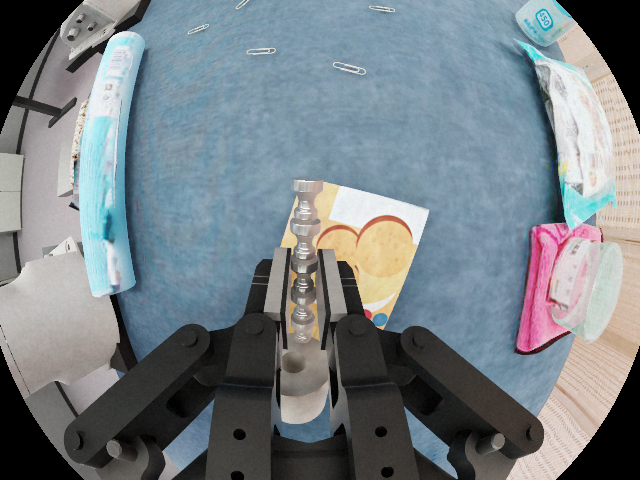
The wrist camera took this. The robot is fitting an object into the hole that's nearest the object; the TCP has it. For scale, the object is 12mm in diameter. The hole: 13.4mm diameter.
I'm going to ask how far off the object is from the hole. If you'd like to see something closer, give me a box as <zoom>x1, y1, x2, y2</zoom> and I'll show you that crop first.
<zoom>230, 270, 360, 400</zoom>
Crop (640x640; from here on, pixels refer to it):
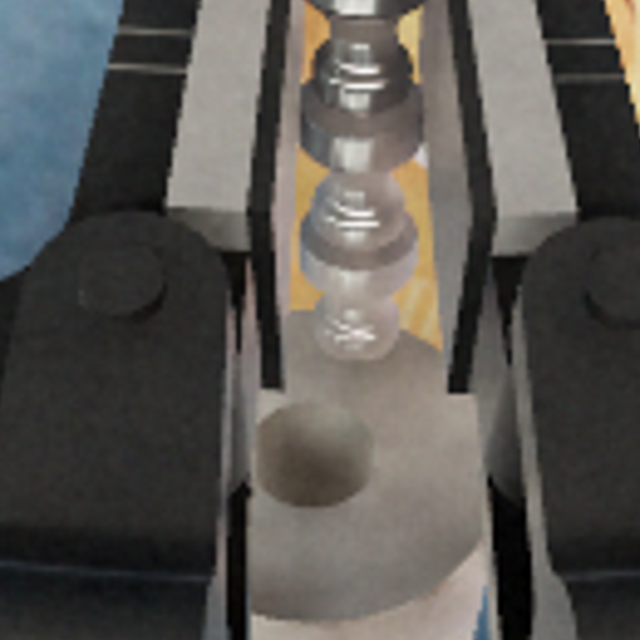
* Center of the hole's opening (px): (312, 453)
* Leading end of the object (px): (356, 337)
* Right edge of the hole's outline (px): (377, 453)
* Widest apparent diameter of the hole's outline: 131 px
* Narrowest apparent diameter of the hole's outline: 106 px
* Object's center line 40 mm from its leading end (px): (363, 27)
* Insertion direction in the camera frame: [-0.06, 0.88, 0.47]
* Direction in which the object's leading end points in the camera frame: [-0.06, 0.92, 0.39]
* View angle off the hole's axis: 31°
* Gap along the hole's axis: 4.2 mm
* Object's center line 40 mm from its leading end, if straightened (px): (361, 51)
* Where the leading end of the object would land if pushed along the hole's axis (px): (356, 359)
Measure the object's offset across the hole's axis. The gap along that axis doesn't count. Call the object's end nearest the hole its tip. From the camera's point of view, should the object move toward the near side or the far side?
Toward the near side.
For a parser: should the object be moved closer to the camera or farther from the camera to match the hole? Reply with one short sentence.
It should be moved closer to the camera.
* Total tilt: 5°
